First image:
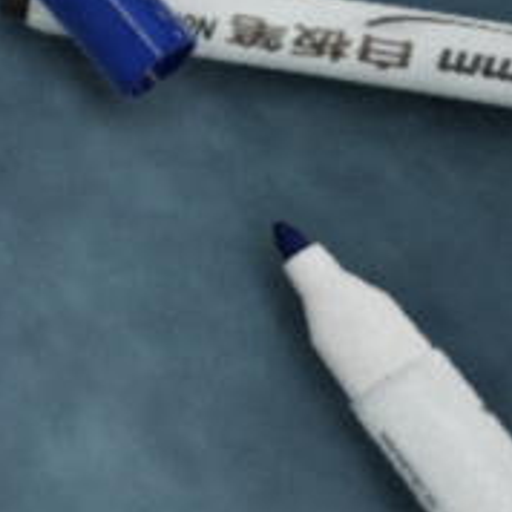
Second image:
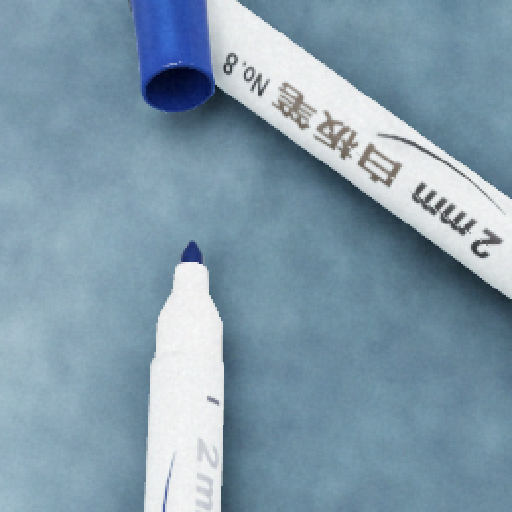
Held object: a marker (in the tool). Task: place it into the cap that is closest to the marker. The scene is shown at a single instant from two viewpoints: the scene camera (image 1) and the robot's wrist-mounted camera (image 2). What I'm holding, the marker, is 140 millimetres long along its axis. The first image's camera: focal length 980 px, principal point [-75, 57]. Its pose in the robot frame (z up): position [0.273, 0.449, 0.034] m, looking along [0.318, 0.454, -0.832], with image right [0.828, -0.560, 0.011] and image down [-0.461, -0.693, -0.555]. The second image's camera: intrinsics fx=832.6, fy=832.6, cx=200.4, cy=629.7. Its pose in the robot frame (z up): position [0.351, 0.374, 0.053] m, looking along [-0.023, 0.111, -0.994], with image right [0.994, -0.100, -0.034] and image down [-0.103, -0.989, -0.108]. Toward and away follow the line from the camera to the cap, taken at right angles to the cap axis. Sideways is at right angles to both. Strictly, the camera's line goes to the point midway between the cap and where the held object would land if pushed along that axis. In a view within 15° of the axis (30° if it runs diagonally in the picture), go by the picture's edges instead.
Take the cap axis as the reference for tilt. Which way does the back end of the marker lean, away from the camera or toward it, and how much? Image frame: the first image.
Toward the camera, 10 degrees.

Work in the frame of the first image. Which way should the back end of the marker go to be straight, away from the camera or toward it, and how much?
Away from the camera, 10 degrees.

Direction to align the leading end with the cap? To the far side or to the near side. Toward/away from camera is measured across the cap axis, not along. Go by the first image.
near side

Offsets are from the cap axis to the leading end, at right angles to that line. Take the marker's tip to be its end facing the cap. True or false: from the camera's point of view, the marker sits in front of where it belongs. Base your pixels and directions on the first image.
False
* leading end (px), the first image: [276, 223]
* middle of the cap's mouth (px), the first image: [161, 70]
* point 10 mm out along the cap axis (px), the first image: [202, 118]
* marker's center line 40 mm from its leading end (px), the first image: [466, 472]
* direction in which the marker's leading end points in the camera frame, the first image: [-0.44, -0.74, 0.51]
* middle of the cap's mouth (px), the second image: [178, 89]
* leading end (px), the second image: [192, 243]
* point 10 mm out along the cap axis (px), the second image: [183, 140]
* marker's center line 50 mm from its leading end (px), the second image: [183, 483]
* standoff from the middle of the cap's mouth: 29.0 mm
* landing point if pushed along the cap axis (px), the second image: [177, 100]
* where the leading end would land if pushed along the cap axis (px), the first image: [155, 80]

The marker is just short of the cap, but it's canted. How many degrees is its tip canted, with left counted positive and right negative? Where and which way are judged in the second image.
-8°

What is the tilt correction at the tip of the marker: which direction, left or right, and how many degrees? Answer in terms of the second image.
Left, 8°

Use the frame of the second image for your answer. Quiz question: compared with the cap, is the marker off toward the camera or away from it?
Away from it

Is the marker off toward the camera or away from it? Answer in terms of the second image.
away
